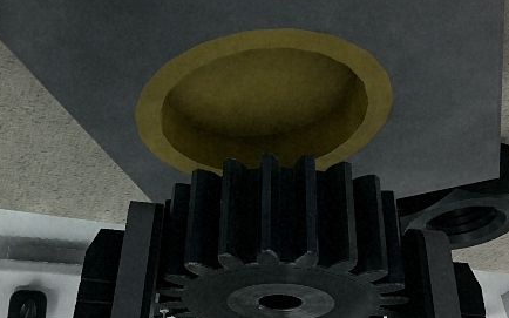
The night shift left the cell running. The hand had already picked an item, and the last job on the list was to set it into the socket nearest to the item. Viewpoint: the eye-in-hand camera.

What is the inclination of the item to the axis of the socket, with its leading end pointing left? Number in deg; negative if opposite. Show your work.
Leading end at (280, 213)
20 mm back along its center line: (280, 302)
If it were straight, that would be at (291, 302)
The difference has a component of 11.1 px left
At about 4.97 px/mm, that's 11.1 / 4.97 = 2.2 mm
Its rear end leans asin(2.2 / 20) = 6° that way, so its leading end points right
Answer: -6
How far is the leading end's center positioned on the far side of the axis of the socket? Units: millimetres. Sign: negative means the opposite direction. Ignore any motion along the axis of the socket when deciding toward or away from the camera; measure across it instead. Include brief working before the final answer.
Leading end at (280, 213), socket at (264, 117)
Gap along the axis ≈ 27.6 mm
Pushed straight in, it lands at (268, 112)
Its miss has a component of 5.1 px closer to the camera
Scale that way ≈ 2.39 px/mm
Offset = 5.1 / 2.39 = 2.1 mm
Answer: -2.1
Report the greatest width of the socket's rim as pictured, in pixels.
210 px
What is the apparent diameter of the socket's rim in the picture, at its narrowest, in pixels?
122 px
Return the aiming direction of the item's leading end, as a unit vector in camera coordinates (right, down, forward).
[0.04, -0.83, 0.56]
